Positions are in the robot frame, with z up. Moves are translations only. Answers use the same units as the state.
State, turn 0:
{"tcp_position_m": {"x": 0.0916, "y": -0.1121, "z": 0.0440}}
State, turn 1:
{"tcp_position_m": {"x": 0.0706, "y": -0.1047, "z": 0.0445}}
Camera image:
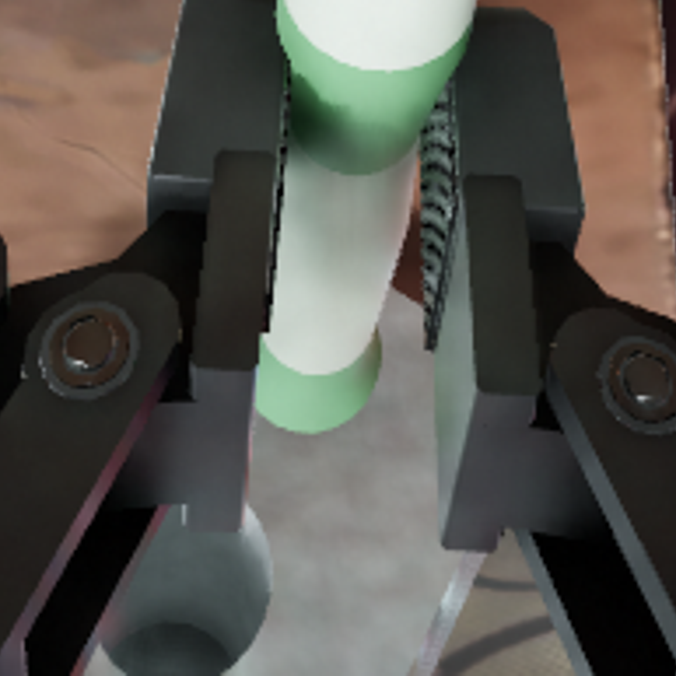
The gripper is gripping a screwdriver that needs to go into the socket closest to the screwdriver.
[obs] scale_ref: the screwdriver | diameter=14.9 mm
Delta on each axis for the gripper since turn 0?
{"x": -0.0210, "y": 0.0074, "z": 0.0005}
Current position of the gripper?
{"x": 0.0706, "y": -0.1047, "z": 0.0445}
